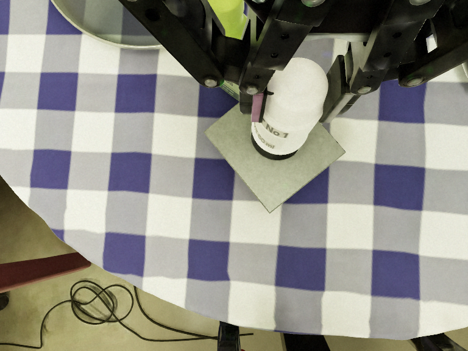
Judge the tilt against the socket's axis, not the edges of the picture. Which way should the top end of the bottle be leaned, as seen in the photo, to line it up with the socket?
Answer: Left
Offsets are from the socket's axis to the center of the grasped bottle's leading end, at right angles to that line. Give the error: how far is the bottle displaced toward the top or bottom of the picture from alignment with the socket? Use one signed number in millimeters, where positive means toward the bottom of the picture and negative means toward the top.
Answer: -2 mm
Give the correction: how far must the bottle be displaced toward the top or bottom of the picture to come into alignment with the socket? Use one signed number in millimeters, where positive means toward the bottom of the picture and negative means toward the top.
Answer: +2 mm
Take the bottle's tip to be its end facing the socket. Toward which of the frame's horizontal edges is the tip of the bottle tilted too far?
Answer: Toward the bottom edge
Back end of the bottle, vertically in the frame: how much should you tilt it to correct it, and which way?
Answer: 6°, down
